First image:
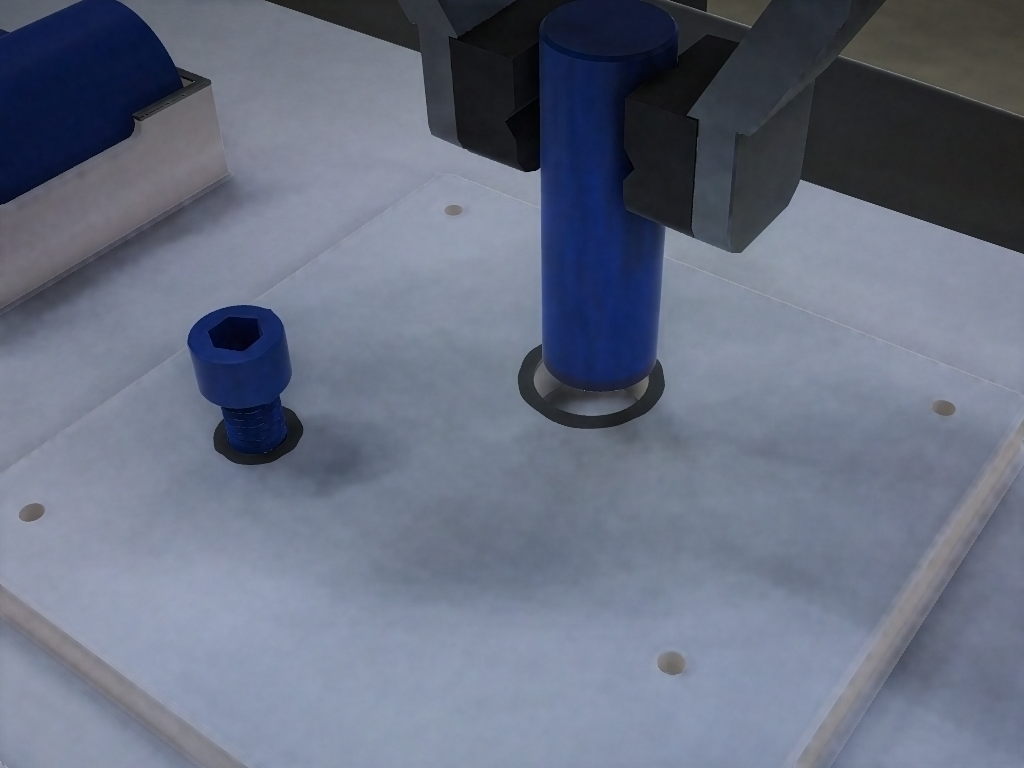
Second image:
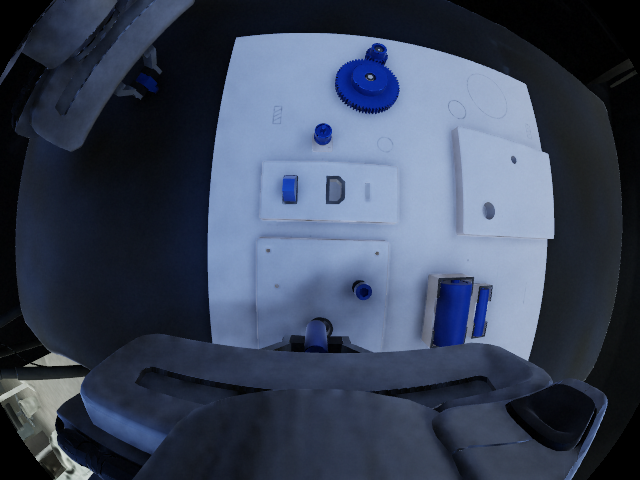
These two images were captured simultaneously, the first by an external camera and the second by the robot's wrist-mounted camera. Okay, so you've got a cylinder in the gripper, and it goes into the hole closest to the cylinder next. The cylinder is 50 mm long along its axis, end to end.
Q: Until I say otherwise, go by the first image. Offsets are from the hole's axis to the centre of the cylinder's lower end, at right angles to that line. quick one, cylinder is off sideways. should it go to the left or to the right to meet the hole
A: to the left
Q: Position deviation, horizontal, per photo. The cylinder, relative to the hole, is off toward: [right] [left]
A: Right
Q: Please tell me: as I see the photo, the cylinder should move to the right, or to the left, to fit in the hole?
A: To the left
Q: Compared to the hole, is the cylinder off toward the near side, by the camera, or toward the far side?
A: Toward the near side, 5 mm.
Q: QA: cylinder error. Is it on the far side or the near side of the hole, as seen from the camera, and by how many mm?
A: Near side, 5 mm
